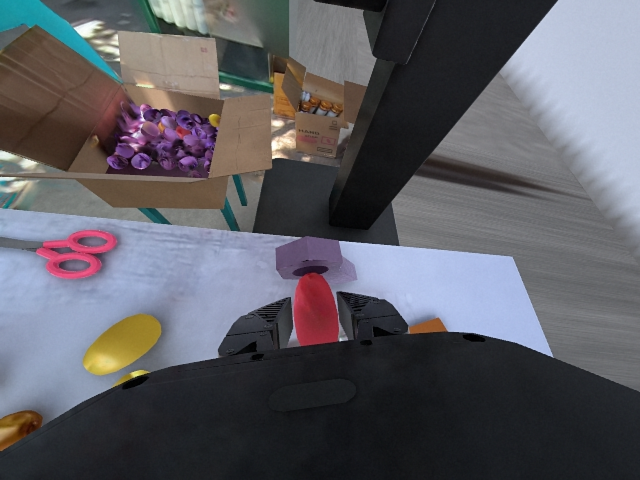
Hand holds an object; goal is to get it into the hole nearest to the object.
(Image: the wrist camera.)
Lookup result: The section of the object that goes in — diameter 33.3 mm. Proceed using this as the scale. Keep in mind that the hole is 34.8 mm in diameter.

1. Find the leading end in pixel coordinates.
x=310, y=273
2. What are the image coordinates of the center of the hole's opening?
x=310, y=271
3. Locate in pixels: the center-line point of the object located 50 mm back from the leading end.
x=317, y=330
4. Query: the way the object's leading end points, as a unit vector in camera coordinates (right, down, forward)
[-0.14, -0.89, 0.42]
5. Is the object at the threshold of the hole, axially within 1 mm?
Yes
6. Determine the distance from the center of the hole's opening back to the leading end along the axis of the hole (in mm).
0.6 mm
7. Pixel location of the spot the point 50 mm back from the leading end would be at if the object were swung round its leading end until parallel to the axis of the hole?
x=317, y=330
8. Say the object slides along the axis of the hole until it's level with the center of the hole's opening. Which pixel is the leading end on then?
x=310, y=273
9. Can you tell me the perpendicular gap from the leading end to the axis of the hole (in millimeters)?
6.0 mm
